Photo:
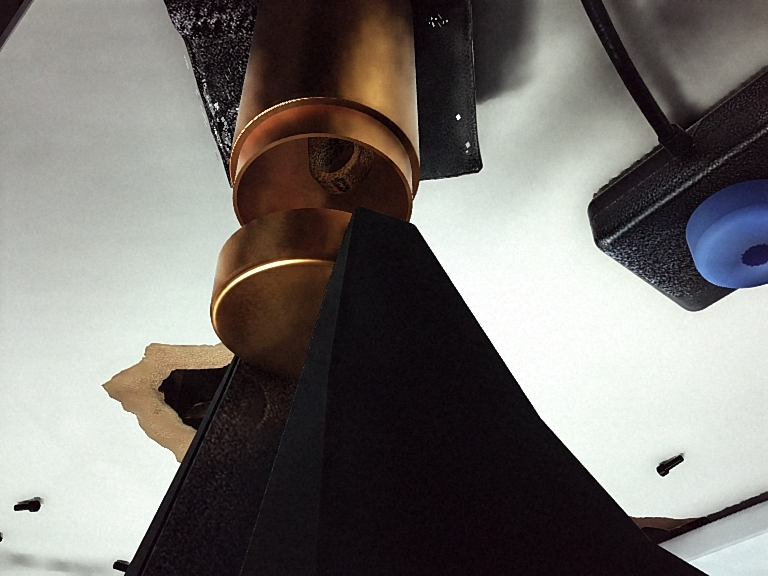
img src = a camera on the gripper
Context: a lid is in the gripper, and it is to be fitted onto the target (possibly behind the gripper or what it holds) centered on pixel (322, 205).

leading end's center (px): (317, 276)
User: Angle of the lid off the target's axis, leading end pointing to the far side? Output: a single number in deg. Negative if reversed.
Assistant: -4
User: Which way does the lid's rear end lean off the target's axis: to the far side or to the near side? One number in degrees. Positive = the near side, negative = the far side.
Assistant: -4
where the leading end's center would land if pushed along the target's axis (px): (320, 234)
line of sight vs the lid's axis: 51°
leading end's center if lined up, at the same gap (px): (320, 248)
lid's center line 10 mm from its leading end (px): (314, 325)
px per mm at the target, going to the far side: 4.4
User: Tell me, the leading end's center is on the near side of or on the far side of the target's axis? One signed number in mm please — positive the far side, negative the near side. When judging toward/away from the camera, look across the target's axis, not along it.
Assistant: 6.6
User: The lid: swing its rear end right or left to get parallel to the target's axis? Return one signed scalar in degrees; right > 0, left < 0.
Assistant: 0
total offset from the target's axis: 6.6 mm
